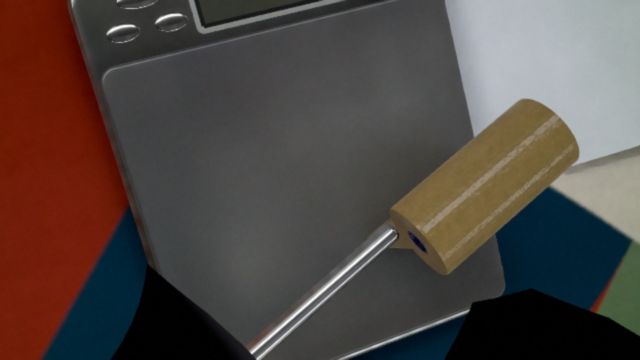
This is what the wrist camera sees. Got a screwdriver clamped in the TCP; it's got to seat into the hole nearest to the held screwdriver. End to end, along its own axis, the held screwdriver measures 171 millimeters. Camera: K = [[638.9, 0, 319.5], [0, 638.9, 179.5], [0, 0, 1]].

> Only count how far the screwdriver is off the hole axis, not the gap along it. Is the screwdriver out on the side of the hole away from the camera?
Yes

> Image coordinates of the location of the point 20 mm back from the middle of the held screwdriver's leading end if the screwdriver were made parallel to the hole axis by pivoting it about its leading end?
(323, 289)

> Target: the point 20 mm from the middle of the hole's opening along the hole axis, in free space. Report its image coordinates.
(345, 304)

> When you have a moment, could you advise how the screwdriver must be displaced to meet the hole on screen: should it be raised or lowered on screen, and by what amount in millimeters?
Lowered, 5.3 mm

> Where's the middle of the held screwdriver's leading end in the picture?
(394, 228)

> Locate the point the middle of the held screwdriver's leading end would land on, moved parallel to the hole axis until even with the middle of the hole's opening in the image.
(399, 224)

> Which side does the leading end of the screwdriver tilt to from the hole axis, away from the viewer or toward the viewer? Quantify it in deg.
0 degrees

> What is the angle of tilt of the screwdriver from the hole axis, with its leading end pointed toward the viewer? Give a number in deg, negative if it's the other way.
0

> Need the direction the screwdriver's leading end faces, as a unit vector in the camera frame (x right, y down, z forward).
[0.75, -0.64, 0.16]

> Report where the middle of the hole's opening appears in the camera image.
(417, 242)

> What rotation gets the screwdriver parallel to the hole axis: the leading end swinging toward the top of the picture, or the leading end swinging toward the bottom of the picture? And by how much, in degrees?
1 degree down

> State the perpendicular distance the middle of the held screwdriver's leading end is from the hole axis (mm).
5.6
